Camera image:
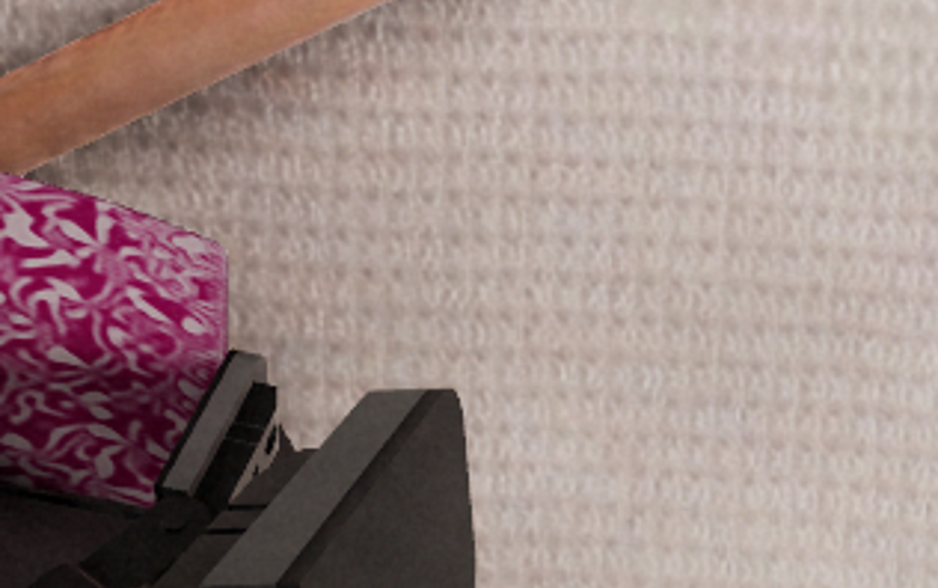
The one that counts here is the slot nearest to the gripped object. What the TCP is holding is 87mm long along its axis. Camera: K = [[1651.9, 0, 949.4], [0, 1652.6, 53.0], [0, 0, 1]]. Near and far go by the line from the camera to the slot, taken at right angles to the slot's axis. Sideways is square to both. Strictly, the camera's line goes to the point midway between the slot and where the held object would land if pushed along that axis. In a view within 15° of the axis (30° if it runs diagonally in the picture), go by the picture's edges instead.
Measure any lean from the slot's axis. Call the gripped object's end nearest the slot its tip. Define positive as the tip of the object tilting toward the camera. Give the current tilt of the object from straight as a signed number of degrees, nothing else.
-17
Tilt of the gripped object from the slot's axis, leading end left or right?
right
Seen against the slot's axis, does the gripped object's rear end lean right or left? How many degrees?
7° left
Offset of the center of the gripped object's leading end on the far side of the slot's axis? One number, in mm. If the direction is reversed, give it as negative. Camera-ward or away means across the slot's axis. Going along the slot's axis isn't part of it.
-1
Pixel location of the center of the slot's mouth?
(98,508)
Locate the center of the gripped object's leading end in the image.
(100,502)
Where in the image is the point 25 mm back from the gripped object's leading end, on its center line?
(98,421)
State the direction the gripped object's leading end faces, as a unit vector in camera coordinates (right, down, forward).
[-0.23, 0.84, 0.49]
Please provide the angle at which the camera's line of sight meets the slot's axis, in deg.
60
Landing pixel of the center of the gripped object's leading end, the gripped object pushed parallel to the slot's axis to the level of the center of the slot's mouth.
(99,510)
